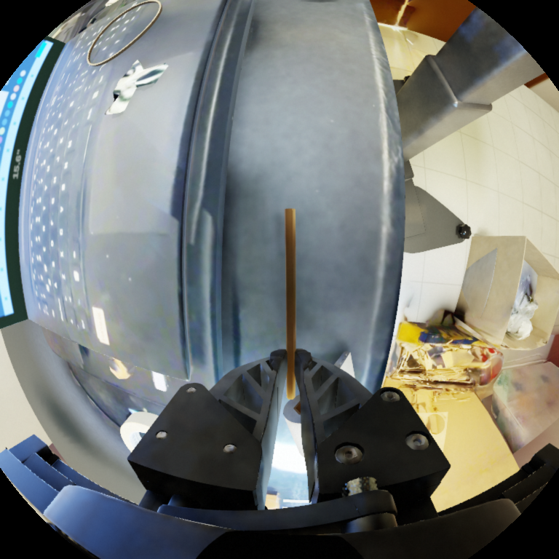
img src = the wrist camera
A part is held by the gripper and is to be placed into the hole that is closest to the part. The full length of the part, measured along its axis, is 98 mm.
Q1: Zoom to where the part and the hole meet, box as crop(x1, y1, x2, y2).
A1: crop(250, 320, 350, 420)
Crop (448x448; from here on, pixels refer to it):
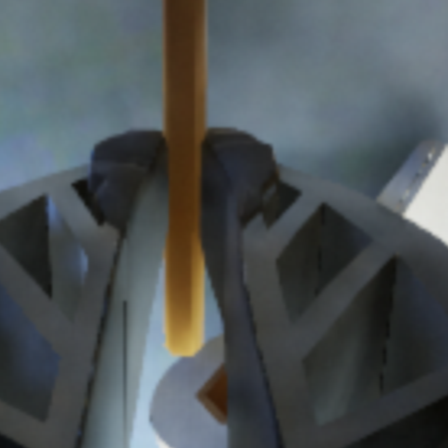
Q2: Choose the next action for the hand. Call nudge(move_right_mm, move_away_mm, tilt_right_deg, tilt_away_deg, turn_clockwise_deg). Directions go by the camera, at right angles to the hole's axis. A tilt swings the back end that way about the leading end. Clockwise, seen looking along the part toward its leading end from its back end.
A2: nudge(5.9, -8.9, -15, 3, 0)
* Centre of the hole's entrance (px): [249, 389]
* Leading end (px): [183, 345]
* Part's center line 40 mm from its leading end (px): [184, 60]
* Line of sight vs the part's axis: 50°
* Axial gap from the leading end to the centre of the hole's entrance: 2.8 mm
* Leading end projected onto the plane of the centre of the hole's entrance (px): [189, 361]
